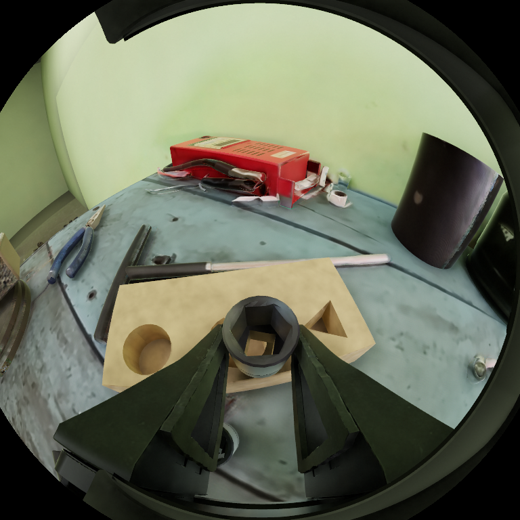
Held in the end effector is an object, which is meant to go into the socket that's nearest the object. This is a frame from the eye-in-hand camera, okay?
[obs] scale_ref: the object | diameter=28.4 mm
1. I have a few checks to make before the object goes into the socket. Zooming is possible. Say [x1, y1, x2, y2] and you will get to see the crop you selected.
[170, 280, 380, 490]
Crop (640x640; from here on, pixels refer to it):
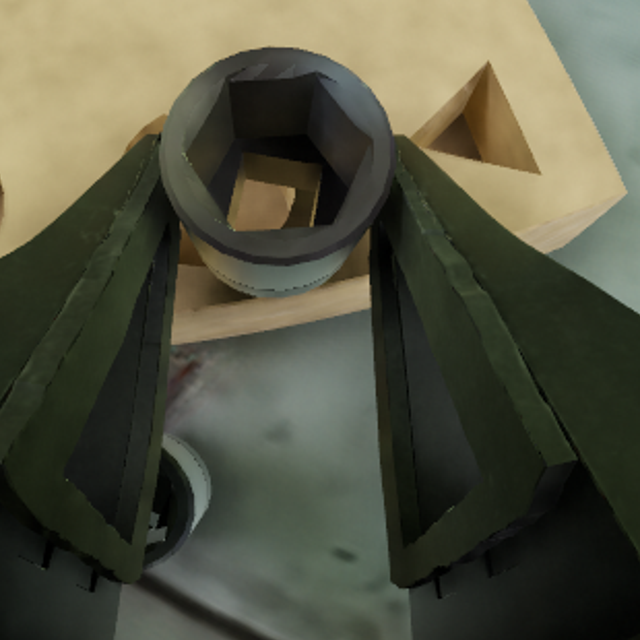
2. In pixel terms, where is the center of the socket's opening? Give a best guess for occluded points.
[204, 181]
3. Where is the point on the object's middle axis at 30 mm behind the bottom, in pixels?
[276, 168]
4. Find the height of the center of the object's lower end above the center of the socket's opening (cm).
0.43 cm
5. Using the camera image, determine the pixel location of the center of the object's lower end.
[273, 219]
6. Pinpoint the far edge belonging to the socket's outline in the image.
[201, 104]
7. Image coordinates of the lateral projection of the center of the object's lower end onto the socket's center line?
[202, 172]
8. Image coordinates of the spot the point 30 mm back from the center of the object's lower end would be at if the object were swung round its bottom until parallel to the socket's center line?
[278, 144]
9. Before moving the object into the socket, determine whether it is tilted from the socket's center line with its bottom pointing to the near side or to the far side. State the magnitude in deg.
Far side, 6°
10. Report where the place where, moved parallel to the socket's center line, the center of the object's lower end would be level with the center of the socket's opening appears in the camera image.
[273, 227]
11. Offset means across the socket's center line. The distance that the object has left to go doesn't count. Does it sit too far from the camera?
No.
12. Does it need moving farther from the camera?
Yes.
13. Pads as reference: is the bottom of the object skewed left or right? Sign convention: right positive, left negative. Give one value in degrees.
0
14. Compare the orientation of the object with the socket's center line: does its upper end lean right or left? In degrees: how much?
Left, 1°
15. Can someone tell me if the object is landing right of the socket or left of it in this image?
It's landing right of it.
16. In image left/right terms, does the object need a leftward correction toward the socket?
Yes
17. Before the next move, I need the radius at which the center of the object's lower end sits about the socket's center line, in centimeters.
1.56 cm
